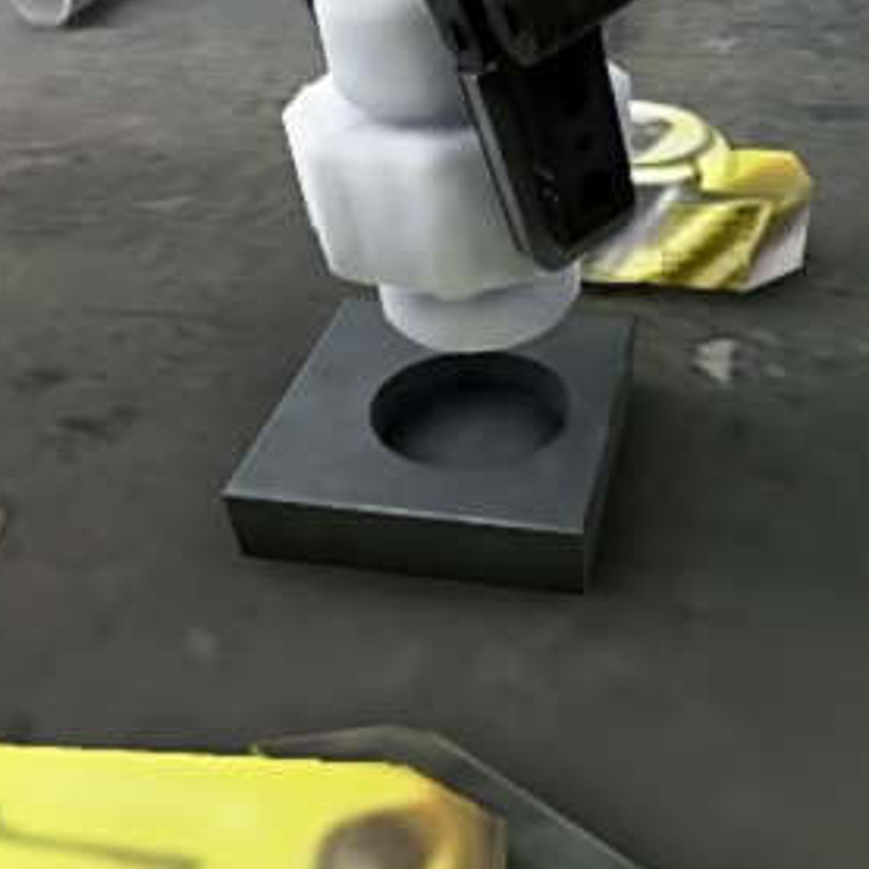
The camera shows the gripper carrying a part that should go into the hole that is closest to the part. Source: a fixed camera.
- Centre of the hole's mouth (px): (470, 405)

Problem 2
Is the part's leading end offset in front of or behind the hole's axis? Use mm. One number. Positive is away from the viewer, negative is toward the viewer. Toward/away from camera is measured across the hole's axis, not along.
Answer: 14.3

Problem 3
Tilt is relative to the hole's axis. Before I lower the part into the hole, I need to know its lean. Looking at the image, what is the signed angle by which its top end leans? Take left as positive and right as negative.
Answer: 4°

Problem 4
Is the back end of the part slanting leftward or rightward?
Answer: It slants leftward.
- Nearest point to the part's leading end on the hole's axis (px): (464, 337)
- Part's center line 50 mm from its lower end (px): (446, 55)
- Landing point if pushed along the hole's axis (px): (487, 368)
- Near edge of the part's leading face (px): (487, 353)
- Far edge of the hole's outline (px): (466, 350)
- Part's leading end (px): (482, 301)
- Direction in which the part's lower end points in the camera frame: [0.11, 0.68, 0.73]
